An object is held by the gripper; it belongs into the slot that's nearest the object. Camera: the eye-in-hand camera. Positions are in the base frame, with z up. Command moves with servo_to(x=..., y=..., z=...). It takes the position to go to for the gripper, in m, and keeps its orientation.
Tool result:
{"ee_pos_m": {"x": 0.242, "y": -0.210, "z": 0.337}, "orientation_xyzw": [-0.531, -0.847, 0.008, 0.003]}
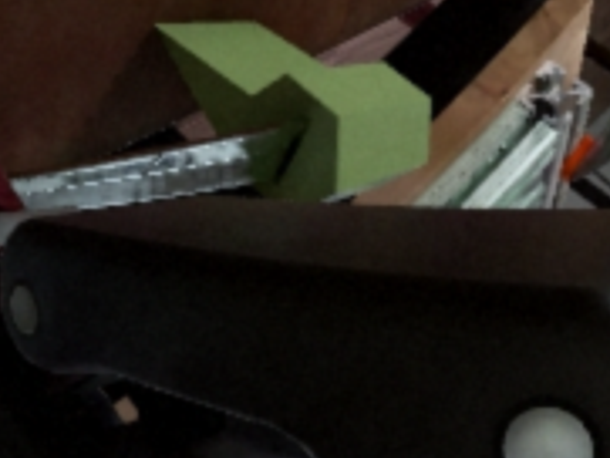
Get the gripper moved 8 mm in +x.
servo_to(x=0.250, y=-0.210, z=0.337)
